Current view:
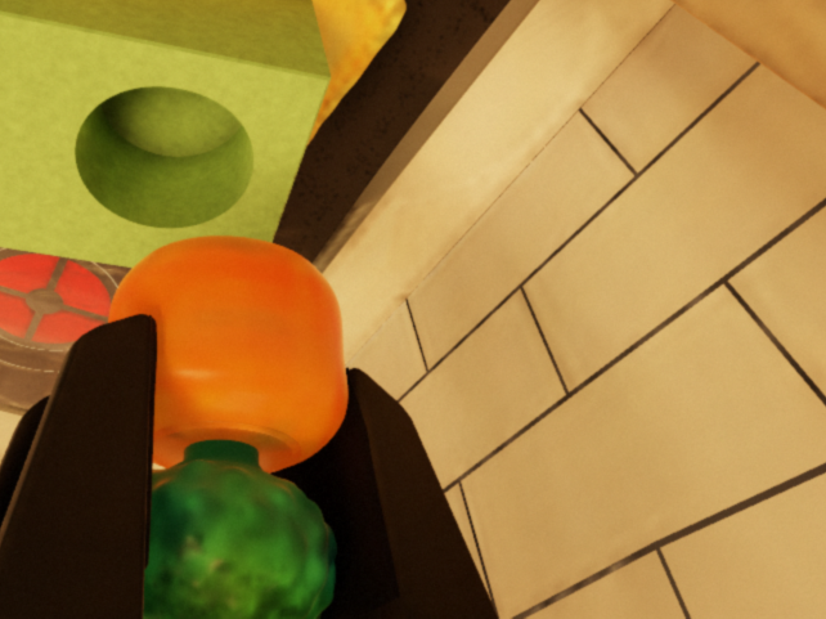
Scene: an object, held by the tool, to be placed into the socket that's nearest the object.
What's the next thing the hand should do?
Swing the object's tail end 10.9 degrees towards the camera, pivoting on its leading end. Shift the object 13.7 mm left and 7.2 mm away from the camera. Then guide it straight in.
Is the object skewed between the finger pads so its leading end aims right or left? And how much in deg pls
left, 0.7 degrees
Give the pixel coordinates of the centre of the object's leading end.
(226, 290)
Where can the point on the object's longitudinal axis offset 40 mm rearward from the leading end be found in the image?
(217, 580)
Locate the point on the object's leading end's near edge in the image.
(236, 230)
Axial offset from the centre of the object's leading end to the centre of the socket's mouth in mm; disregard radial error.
42.4 mm
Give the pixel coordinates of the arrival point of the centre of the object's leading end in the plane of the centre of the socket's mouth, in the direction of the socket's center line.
(228, 141)
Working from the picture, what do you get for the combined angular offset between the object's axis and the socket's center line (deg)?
10.9 degrees
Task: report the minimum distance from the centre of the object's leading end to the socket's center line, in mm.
15.5 mm
